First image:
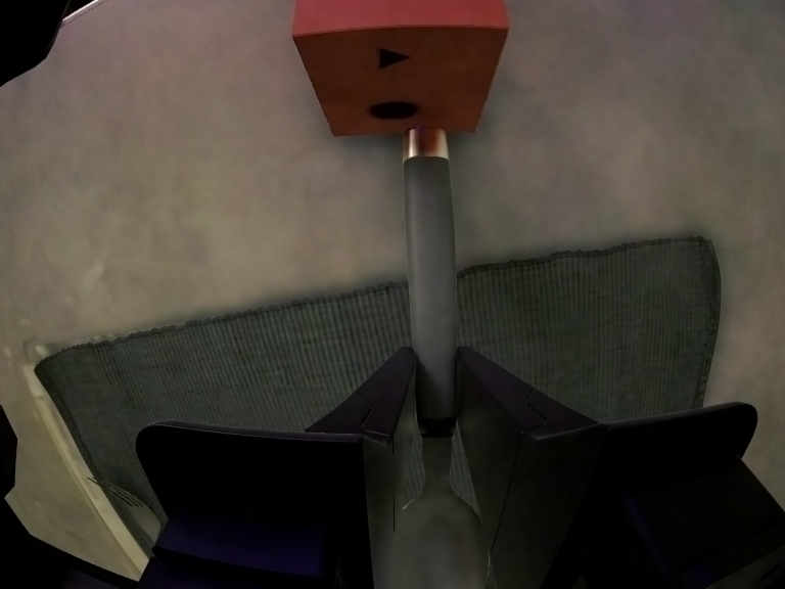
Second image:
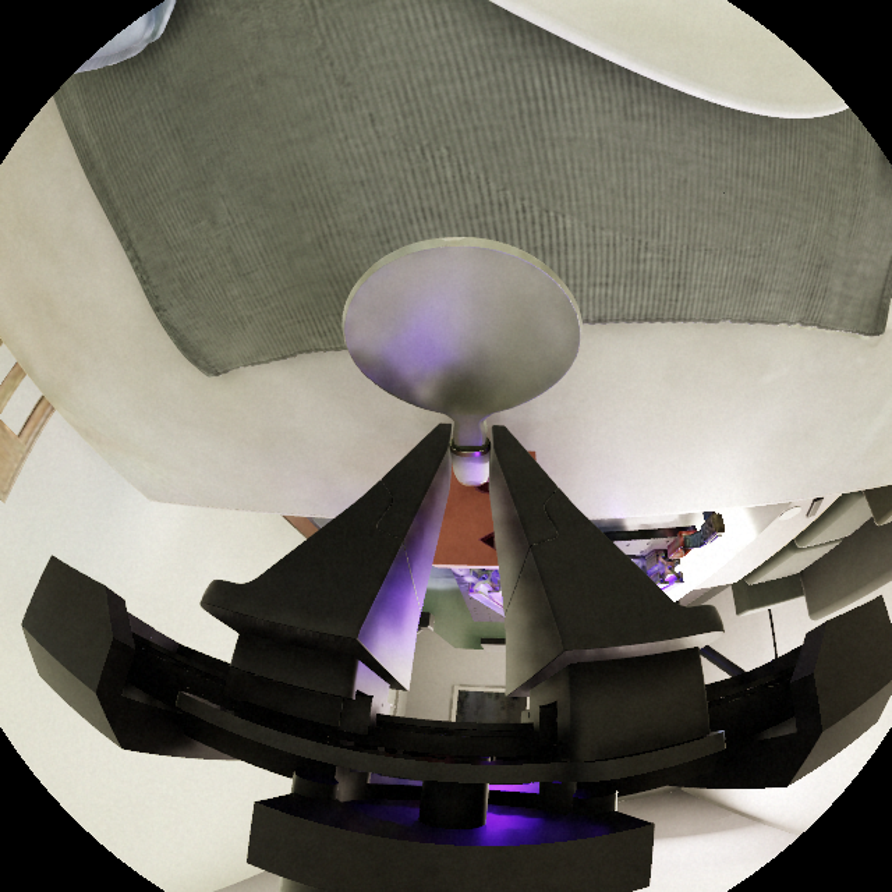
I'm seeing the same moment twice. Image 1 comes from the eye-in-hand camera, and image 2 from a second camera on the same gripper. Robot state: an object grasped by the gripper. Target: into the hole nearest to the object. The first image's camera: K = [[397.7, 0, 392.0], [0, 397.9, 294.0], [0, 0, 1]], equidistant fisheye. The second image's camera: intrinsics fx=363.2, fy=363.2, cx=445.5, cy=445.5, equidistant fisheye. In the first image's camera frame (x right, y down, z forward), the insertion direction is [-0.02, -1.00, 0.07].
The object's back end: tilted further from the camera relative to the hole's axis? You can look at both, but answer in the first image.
no
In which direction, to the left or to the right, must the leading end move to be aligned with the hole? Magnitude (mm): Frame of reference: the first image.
10.0 mm left
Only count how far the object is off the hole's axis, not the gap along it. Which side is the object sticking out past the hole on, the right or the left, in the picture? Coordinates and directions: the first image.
right
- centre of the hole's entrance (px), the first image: (393,111)
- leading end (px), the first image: (424,132)
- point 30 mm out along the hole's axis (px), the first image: (396,191)
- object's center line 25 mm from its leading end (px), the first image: (428,198)
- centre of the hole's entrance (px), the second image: (491,481)
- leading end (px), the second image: (472,477)
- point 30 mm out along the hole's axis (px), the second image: (494,463)
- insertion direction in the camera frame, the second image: [0.07, 0.36, 0.93]
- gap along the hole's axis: 9.4 mm
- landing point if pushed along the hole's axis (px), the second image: (472,482)
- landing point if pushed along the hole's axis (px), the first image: (422,109)
